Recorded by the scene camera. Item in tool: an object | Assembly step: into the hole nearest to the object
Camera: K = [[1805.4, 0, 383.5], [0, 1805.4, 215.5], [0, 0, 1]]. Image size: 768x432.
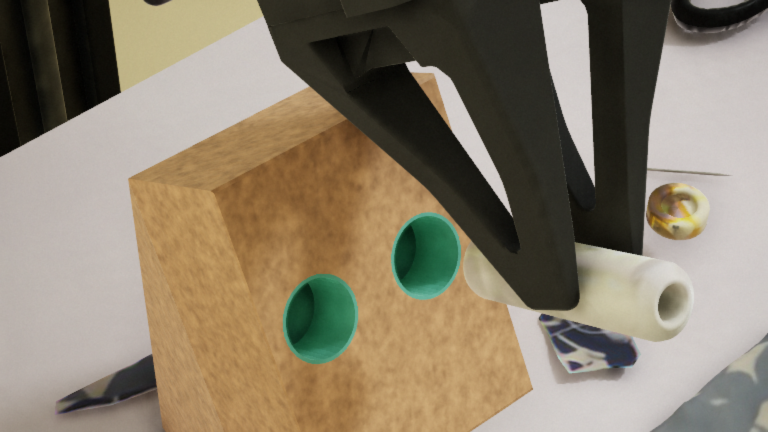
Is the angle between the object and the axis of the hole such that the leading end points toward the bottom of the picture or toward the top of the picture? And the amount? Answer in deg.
up, 2.1°
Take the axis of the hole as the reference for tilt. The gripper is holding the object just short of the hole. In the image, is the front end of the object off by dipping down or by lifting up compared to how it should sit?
up
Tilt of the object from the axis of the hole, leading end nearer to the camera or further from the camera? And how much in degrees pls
nearer, 0.7°
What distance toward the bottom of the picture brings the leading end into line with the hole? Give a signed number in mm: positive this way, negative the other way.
1
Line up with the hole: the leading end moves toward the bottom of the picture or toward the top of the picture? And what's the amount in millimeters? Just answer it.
down, 1 mm
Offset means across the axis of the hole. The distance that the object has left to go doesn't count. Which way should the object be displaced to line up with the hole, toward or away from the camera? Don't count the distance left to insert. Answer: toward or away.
away
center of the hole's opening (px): (426, 256)
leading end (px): (485, 261)
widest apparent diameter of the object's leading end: 65 px
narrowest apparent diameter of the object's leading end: 49 px
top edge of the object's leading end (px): (491, 229)
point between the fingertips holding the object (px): (586, 291)
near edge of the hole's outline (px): (394, 250)
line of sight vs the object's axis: 40.8°
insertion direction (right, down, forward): [-0.59, -0.09, 0.80]
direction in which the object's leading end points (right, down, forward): [-0.59, -0.13, 0.80]
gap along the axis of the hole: 27 mm
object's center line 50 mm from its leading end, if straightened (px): (643, 288)
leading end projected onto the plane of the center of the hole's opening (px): (412, 248)
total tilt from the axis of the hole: 2.2°
